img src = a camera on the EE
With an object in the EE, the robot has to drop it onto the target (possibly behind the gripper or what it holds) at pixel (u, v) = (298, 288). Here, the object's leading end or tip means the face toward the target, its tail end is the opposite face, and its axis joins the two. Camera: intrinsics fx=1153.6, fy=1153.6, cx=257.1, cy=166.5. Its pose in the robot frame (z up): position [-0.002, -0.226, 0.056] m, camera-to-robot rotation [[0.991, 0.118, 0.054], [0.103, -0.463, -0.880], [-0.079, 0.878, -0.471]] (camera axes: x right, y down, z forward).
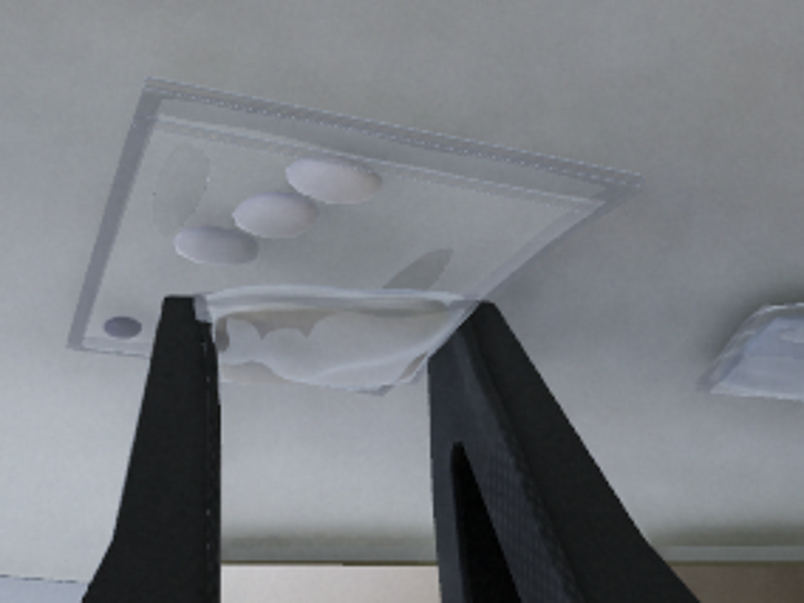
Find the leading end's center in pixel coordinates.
[323, 320]
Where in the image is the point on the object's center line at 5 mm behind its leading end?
[324, 363]
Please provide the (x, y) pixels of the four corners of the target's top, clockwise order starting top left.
[141, 93], [649, 190], [388, 402], [66, 353]
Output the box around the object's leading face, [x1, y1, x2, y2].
[217, 270, 440, 356]
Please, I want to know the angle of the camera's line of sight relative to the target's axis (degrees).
68°
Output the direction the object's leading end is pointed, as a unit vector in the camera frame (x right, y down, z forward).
[0.00, -0.93, 0.36]
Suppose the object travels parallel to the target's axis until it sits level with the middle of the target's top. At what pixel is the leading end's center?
[325, 289]
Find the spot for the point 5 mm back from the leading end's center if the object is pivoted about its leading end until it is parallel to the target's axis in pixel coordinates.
[321, 361]
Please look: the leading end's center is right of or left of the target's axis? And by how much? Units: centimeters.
Right, 0.32 cm
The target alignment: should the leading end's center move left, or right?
Left
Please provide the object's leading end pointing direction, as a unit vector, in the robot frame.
[-0.09, 0.12, -0.99]
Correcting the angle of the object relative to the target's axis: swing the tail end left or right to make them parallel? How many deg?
Left, 4°
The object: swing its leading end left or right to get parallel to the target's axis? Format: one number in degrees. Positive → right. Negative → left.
4
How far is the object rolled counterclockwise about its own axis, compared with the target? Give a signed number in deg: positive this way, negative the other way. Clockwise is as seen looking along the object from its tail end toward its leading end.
12
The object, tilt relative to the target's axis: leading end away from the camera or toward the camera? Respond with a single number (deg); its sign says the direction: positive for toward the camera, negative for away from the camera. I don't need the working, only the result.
7
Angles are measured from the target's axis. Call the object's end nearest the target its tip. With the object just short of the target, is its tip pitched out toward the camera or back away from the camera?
Out toward the camera
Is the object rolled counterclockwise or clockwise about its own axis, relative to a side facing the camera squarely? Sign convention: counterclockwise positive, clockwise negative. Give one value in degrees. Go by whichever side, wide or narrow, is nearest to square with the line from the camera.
-4
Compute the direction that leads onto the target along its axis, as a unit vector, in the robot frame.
[0.00, 0.00, -1.00]
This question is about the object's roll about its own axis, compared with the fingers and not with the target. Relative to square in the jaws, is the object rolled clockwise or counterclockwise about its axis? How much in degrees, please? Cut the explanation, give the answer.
Counterclockwise, 5°
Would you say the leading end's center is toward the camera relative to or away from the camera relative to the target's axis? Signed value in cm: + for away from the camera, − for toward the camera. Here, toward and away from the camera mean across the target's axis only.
-0.03
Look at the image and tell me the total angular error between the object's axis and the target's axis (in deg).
9°
